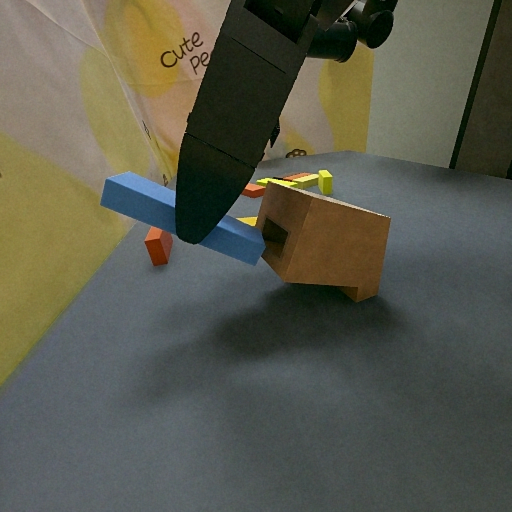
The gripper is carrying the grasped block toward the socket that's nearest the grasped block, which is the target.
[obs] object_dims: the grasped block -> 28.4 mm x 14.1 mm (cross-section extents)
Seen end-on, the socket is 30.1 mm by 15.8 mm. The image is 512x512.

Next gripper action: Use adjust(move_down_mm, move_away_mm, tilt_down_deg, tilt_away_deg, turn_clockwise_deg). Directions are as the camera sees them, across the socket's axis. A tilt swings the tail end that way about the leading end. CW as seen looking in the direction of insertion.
adjust(-7.6, -4.9, 14, -10, -5)

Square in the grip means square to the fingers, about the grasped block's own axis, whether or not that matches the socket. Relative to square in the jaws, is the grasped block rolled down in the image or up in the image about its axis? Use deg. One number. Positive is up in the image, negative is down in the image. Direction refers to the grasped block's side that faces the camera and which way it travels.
-0.8

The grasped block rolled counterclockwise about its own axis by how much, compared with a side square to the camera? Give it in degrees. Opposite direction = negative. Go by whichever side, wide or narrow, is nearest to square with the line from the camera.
-19.0

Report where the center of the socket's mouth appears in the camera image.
(272, 236)

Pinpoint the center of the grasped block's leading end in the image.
(258, 246)

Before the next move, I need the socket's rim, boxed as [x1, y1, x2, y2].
[259, 217, 288, 258]

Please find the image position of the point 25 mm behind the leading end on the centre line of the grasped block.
(220, 230)

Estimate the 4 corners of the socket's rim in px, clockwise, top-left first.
(266, 217), (288, 232), (279, 258), (259, 239)

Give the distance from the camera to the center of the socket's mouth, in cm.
14.4 cm

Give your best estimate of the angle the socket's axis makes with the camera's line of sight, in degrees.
60.7

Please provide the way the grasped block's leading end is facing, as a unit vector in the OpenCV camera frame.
[0.89, 0.36, 0.27]

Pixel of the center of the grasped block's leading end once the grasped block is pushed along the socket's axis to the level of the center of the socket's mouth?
(266, 248)

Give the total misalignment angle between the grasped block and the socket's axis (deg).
17.6
